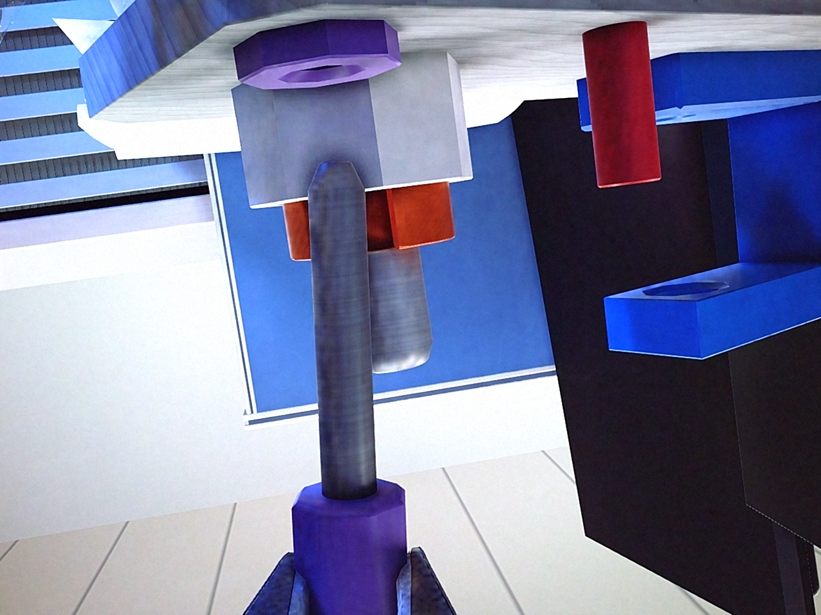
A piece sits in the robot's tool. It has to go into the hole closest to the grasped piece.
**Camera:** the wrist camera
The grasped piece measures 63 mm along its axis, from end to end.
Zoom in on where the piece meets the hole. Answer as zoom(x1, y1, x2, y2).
zoom(170, 0, 590, 420)
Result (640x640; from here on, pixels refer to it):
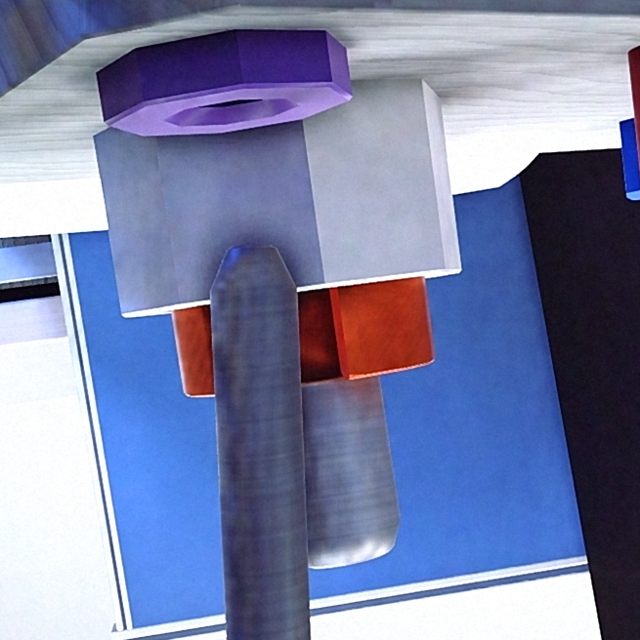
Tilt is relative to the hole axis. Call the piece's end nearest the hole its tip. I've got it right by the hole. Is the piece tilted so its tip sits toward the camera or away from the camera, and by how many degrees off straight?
Tip away from the camera, 2°
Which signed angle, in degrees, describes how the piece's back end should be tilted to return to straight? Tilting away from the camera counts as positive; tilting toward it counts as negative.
+2°
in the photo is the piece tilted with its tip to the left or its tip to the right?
right
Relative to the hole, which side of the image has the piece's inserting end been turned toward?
Right
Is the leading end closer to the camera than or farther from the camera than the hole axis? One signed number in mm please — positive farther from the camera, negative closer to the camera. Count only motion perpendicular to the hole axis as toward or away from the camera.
1.7
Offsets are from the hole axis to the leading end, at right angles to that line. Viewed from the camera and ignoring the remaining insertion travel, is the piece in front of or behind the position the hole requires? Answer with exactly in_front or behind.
behind
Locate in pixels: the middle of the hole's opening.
(230, 112)
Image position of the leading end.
(251, 246)
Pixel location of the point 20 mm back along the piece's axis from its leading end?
(262, 494)
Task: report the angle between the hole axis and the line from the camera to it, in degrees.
81
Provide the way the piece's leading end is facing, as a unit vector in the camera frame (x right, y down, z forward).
[-0.04, -1.00, -0.09]
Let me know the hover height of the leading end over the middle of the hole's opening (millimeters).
10.2
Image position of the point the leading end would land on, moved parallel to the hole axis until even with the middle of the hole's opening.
(232, 116)
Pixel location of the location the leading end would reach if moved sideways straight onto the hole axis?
(250, 245)
